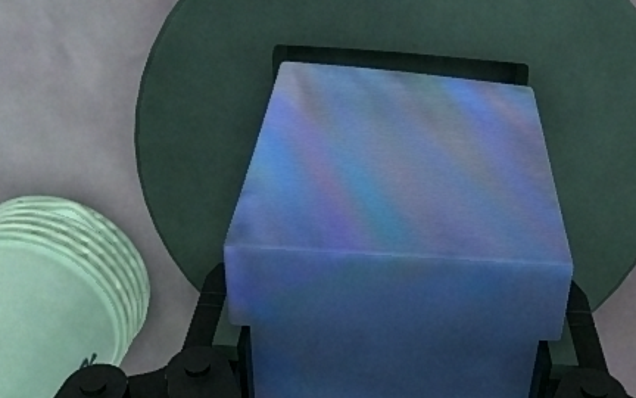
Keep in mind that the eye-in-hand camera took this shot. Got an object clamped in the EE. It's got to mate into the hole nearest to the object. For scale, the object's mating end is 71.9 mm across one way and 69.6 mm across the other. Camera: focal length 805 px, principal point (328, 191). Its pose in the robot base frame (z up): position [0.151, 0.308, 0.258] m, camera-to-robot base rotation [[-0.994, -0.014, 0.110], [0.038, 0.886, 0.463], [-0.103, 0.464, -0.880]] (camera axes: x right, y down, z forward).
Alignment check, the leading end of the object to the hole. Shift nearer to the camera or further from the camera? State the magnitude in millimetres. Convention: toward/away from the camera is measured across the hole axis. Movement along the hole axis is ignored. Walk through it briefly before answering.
Leading end at (397, 184), hole at (395, 173)
Gap along the axis ≈ 6.4 mm
Pushed straight in, it lands at (397, 174)
Its miss has a component of 0.4 px further from the camera
Scale that way ≈ 3.03 px/mm
Offset = 0.4 / 3.03 = 0.1 mm
=> 0.1 mm nearer
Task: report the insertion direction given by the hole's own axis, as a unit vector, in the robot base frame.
[0.00, 0.00, -1.00]
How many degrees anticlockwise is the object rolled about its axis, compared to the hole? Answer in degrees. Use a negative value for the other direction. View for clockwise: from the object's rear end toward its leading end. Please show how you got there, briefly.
Across its leading end, its midline runs from (278, 174) to (517, 193)
Matched to the hole, that would run from (278, 178) to (517, 190)
So it's rolled about 2° clockwise
=> -2
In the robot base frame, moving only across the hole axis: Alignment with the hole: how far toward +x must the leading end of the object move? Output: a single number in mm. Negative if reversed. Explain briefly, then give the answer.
Move to the right ≈ -0.8 mm, along [-1.00, 0.06, 0.00]
Move further from the camera ≈ -0.1 mm, along [0.06, 1.00, 0.00]
x: -0.8 × -1.0 + -0.1 × 0.06 = 0.8 mm
=> 0.8
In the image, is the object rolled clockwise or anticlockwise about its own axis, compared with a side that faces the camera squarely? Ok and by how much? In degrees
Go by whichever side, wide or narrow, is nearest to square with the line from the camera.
5° clockwise
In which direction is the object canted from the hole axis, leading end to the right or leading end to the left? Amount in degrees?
2° left
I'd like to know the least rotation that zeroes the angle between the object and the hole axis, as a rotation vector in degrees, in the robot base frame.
[5, 1, 0]
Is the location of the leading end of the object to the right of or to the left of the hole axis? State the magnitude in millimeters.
0.8 mm right
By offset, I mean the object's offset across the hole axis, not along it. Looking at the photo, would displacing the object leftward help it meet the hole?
Yes
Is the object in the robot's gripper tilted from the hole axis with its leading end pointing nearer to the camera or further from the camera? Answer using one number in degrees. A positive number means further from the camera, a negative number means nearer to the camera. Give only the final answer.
-5
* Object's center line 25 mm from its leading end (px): (396, 234)
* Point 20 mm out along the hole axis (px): (392, 206)
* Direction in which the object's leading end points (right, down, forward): [0.08, -0.54, 0.84]
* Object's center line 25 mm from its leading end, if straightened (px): (394, 227)
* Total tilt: 5°
